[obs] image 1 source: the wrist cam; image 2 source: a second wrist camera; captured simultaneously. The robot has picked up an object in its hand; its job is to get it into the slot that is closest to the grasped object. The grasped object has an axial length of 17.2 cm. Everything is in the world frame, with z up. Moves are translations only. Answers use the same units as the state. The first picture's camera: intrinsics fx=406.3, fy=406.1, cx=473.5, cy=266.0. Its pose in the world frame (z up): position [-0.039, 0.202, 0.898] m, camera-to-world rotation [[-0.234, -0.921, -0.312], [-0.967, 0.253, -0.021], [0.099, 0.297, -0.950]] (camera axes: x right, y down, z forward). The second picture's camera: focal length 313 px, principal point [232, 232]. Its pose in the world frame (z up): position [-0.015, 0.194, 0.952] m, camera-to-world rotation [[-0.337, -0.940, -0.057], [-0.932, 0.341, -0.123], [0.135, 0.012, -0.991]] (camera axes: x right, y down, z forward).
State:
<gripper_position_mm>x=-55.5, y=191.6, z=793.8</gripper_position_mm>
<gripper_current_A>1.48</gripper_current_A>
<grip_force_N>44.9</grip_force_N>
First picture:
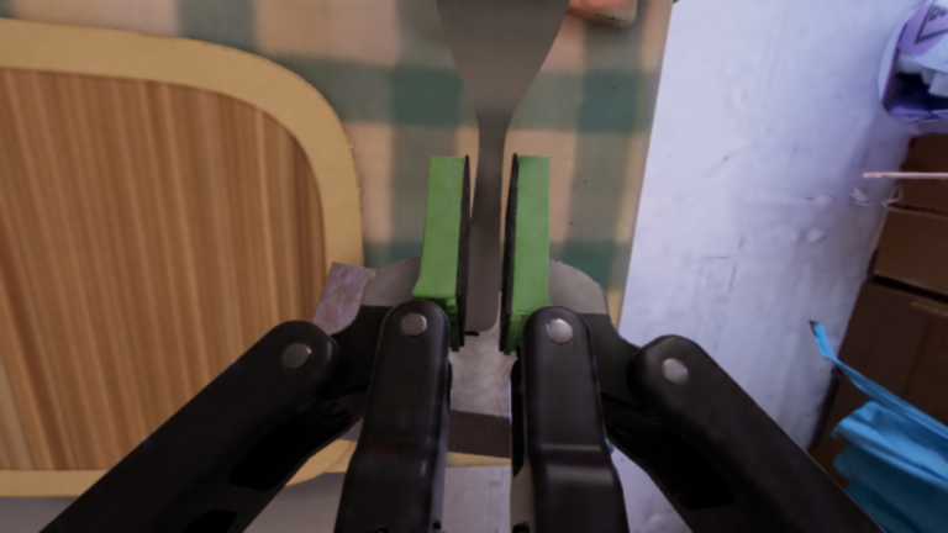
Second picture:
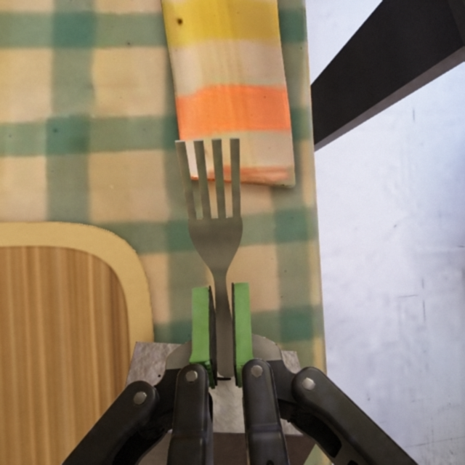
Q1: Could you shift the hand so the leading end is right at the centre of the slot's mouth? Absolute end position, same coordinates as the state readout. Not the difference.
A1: x=-55.0, y=198.3, z=791.8
